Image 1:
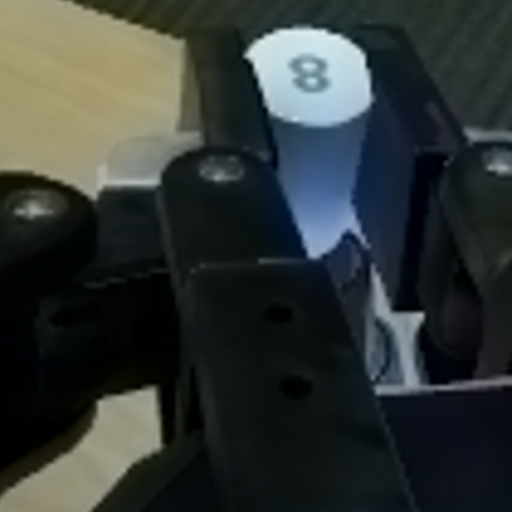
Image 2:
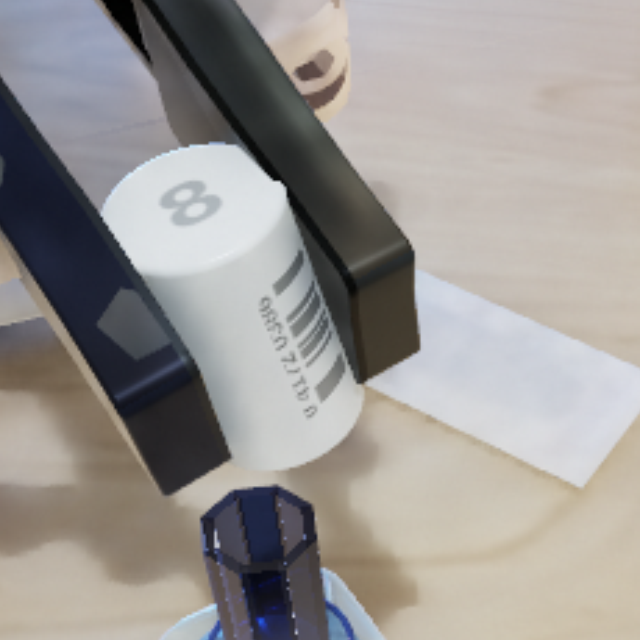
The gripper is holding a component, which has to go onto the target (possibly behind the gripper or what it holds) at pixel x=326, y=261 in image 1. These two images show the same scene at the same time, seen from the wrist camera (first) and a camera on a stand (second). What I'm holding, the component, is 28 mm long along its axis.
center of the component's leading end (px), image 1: (282,212)
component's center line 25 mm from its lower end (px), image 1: (307,87)
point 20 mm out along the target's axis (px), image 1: (318,173)
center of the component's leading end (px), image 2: (282,407)
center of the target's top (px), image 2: (259,528)
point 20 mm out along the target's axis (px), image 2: (236,402)
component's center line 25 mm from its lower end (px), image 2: (199,225)
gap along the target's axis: 15 mm
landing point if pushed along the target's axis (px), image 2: (295,499)
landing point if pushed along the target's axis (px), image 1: (290,276)

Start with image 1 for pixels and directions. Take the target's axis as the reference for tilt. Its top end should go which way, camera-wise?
Away from the camera.

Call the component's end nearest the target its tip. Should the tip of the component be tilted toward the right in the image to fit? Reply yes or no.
yes

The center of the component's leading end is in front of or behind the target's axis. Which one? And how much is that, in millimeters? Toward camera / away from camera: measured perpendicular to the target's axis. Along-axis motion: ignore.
in front, 2 mm

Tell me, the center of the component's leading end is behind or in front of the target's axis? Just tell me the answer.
in front
